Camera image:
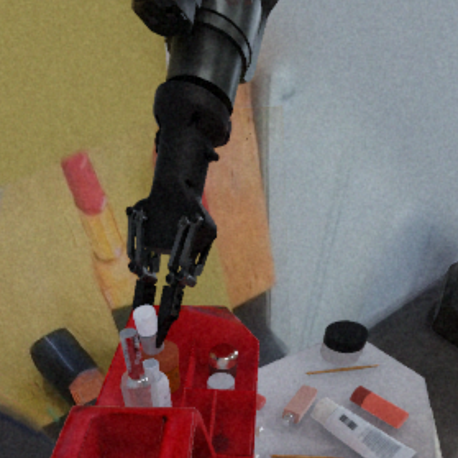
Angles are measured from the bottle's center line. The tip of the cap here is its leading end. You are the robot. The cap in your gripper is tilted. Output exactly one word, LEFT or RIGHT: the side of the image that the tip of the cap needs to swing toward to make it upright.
LEFT

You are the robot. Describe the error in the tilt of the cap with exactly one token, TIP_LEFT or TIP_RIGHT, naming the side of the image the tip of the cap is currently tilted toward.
TIP_RIGHT

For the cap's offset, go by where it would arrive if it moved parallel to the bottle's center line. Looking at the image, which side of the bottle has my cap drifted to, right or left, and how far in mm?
Right, 7.3 mm

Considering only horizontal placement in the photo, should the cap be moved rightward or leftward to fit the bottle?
It should be moved leftward.
